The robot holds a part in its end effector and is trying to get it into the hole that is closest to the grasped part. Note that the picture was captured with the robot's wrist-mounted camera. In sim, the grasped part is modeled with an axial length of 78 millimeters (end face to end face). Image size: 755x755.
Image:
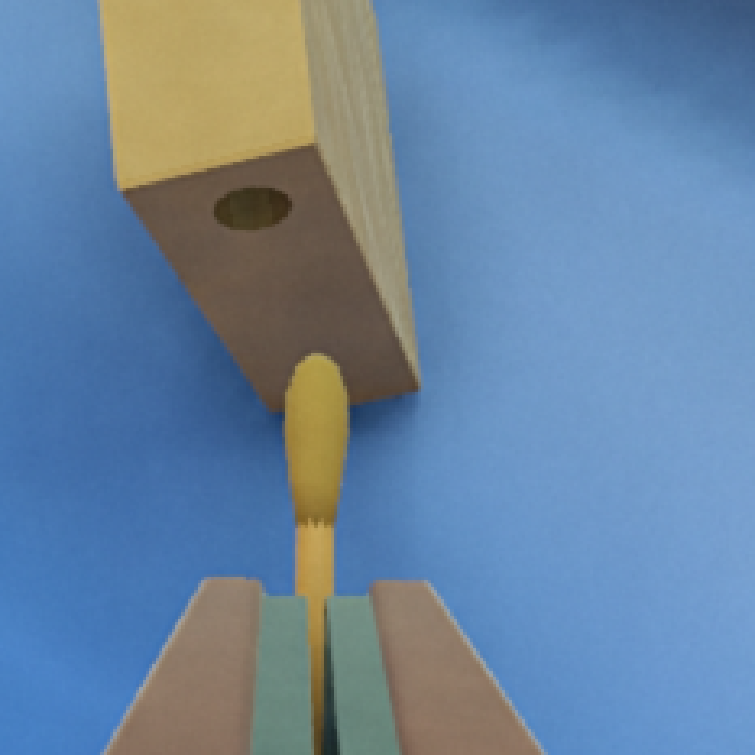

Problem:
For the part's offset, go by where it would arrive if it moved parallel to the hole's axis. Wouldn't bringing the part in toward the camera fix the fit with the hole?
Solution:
No
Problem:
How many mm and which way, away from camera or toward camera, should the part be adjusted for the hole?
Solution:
1.4 mm away from the camera.
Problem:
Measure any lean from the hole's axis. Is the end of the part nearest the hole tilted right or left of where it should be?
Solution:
right
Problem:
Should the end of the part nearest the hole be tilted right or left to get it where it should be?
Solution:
left
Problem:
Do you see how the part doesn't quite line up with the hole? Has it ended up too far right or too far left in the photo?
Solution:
It's ended up too far right.
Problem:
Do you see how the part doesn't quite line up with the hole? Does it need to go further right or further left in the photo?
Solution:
It needs to go further left.
